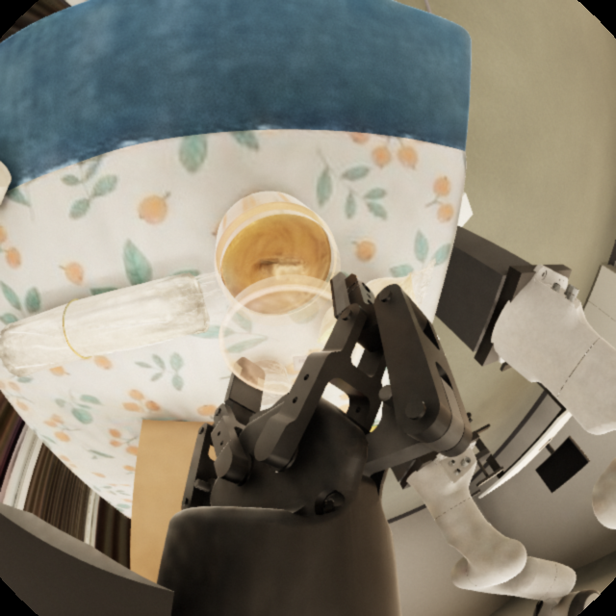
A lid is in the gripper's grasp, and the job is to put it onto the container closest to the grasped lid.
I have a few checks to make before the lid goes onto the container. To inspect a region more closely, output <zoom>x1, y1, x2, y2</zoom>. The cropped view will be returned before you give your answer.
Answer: <zoom>160, 120, 490, 450</zoom>
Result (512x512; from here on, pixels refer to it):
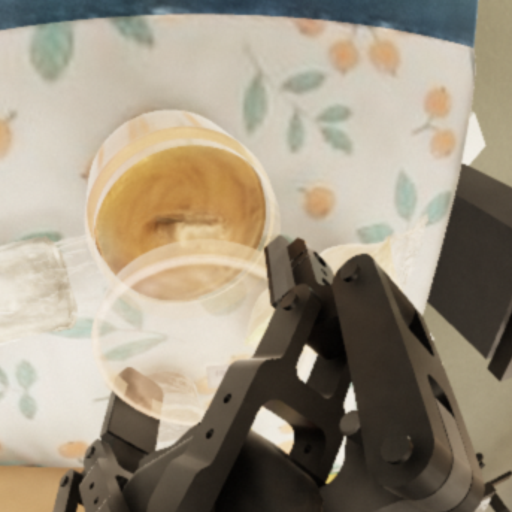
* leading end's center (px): (204, 337)
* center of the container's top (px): (184, 227)
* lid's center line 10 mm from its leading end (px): (204, 354)
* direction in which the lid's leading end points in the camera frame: [-0.05, -0.54, 0.84]
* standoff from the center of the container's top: 34.9 mm
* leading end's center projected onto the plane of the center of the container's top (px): (187, 289)
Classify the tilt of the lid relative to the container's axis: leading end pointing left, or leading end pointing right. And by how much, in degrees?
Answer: right, 12 degrees
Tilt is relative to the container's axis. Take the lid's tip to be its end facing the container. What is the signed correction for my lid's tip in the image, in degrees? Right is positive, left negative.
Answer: -12°
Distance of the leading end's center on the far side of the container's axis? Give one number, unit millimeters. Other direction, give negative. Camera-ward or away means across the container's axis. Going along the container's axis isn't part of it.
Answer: 28.9
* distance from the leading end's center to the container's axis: 30.2 mm
